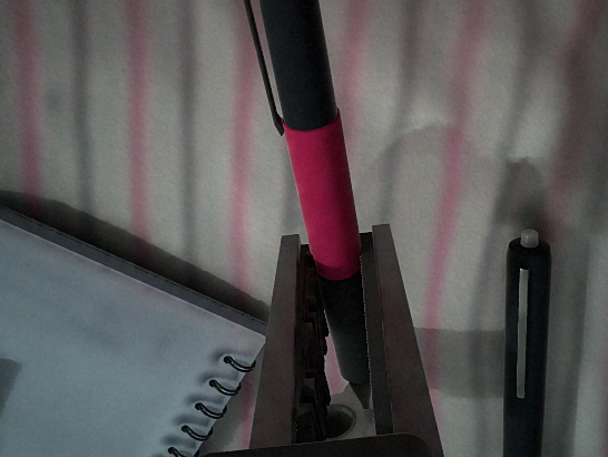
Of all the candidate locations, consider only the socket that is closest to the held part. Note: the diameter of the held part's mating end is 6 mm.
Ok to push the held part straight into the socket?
No. Tilt the held part's rear end 16° away from the viewer, pivoting on its leading end. Move the held part 9.5 mm to the left and 2.0 mm toward the viewer. Then slide it straight in.
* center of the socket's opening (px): (331, 422)
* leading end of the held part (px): (365, 405)
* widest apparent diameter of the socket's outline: 44 px
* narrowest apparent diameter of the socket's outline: 31 px
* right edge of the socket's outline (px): (352, 416)
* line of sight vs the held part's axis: 34°
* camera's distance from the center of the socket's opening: 19.5 cm
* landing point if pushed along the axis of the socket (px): (366, 407)
